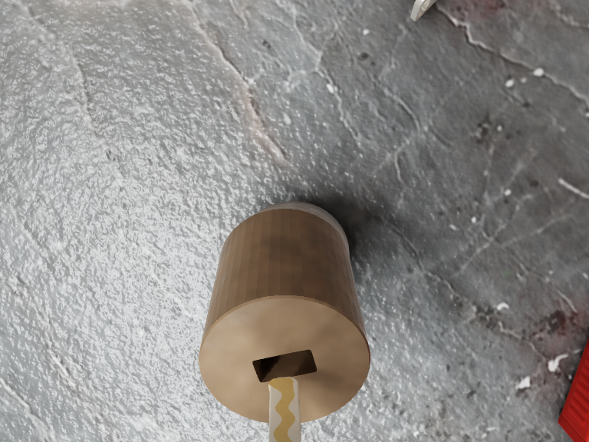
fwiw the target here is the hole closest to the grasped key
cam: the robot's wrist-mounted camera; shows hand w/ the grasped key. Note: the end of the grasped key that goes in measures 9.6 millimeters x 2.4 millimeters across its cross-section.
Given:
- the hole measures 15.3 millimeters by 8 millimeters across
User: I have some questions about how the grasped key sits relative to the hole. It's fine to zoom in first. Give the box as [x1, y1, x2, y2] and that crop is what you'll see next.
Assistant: [230, 302, 370, 442]
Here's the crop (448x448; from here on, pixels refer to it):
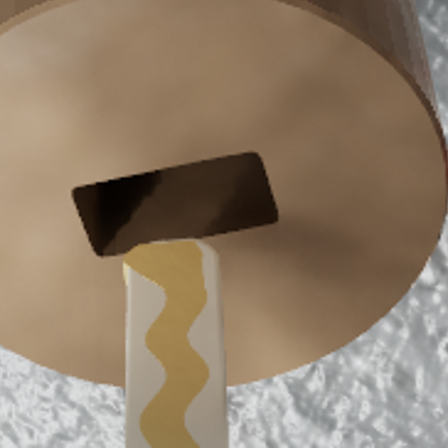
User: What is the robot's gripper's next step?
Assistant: Roll the grasped key 10° counterclockwise, as seen from its tail end. Then guide it straight in.
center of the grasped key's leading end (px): [170, 248]
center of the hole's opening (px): [175, 205]
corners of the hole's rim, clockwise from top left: [68, 187], [258, 149], [281, 222], [96, 259]
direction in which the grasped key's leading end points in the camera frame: [-0.03, -0.47, 0.88]
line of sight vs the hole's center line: 45°
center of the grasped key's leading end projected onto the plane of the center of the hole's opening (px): [171, 205]
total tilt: 1°
